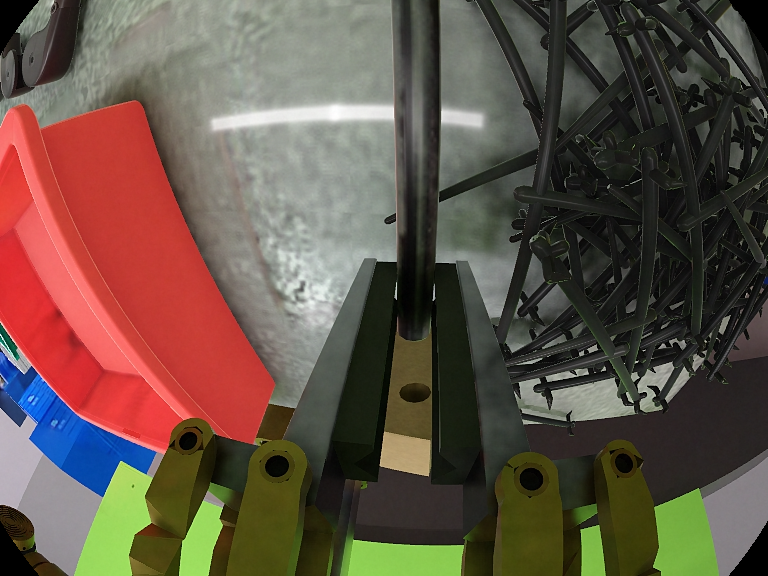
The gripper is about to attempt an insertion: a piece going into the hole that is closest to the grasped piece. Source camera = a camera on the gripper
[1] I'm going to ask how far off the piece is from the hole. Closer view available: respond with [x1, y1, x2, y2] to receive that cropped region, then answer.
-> [320, 210, 550, 440]
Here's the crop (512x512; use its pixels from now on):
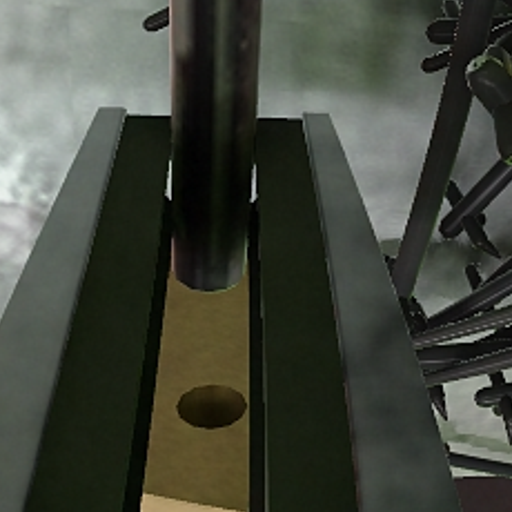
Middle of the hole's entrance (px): [211, 406]
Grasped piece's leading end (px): [208, 277]
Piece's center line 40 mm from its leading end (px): [215, 71]
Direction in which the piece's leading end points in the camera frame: [0.03, 0.81, 0.58]
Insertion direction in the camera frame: [0.10, 0.81, 0.58]
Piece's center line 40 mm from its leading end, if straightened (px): [195, 72]
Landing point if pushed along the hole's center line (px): [213, 392]
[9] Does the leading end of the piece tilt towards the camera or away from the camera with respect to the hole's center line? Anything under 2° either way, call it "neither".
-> neither
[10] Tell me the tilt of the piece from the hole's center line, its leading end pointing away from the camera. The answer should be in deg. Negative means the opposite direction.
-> 0
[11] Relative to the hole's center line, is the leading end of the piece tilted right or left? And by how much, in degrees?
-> Left, 4°
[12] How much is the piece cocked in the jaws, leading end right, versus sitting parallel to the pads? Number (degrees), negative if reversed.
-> 0
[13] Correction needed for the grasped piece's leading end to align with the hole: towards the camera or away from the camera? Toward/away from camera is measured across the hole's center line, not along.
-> Towards
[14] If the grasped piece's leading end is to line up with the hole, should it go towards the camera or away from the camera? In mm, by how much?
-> Towards, 3.7 mm
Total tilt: 4°
